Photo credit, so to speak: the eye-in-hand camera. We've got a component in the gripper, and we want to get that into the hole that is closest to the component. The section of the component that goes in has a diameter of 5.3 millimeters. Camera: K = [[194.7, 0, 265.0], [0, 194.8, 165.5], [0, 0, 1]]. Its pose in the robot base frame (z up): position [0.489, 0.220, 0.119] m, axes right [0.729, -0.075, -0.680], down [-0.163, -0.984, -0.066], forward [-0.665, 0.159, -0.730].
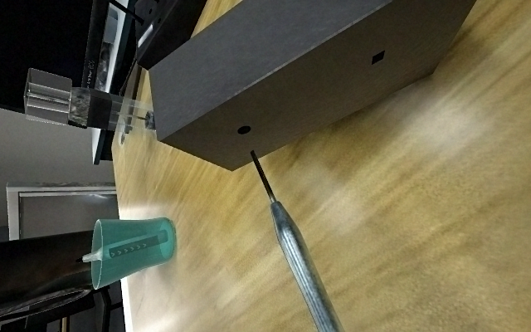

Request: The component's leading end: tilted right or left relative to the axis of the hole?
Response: left

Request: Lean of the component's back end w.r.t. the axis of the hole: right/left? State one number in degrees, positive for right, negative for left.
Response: 4

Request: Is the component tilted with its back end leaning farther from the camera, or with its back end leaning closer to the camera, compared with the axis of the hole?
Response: closer

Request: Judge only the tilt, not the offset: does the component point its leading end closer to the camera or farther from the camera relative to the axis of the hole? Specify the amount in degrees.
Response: 12° farther

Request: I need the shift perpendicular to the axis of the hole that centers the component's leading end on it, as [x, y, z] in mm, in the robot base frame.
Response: [-0.4, -0.1, -0.2]

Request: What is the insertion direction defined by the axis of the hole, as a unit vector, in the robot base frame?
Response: [-0.33, 0.95, 0.00]

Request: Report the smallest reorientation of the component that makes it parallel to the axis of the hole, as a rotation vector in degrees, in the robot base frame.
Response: [6, 2, -11]

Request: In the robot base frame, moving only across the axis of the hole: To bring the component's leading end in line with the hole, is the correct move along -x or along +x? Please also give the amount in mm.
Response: 0 mm

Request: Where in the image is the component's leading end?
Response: (251, 151)

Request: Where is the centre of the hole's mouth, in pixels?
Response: (244, 130)

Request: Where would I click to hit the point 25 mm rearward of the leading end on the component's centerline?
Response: (275, 204)

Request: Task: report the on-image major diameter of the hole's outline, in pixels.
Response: 14

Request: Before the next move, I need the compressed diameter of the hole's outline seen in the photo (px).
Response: 8

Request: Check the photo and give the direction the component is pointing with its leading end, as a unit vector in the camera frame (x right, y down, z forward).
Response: [-0.36, -0.76, 0.55]

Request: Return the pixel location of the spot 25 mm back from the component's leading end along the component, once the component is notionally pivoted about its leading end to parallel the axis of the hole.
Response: (271, 209)

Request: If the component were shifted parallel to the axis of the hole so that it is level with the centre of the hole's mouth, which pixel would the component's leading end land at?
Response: (244, 129)

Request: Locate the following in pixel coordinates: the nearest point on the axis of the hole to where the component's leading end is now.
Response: (251, 152)

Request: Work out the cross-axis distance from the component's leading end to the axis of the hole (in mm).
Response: 0
